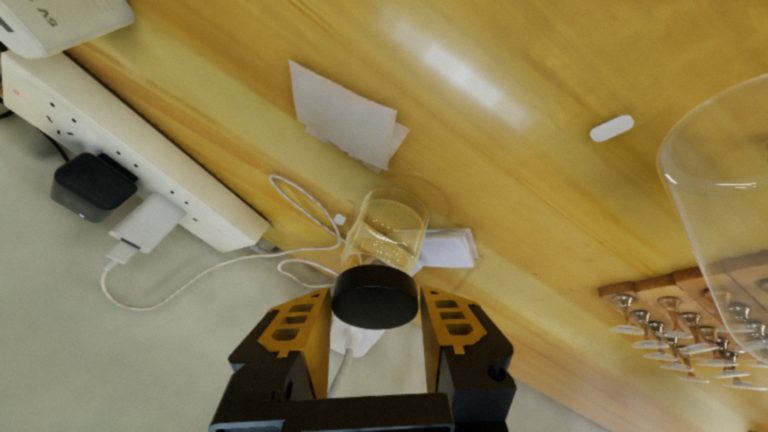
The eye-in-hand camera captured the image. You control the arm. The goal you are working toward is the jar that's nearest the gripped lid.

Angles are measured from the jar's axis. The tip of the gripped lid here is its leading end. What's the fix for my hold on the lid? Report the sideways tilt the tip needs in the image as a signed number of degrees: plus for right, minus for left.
15°
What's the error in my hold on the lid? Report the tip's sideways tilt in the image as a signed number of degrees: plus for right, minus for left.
-15°
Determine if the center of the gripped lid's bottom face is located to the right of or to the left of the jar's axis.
right
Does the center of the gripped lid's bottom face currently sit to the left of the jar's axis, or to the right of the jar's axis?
right
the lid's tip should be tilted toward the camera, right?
yes
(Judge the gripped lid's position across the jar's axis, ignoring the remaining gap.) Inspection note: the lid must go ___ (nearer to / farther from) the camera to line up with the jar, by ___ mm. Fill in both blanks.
Farther from, 4.8 mm
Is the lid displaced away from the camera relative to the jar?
No
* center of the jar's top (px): (373, 272)
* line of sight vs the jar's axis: 64°
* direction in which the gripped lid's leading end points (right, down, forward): [0.02, -0.70, 0.72]
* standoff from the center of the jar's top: 11.6 mm
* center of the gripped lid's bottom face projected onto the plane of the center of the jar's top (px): (381, 271)
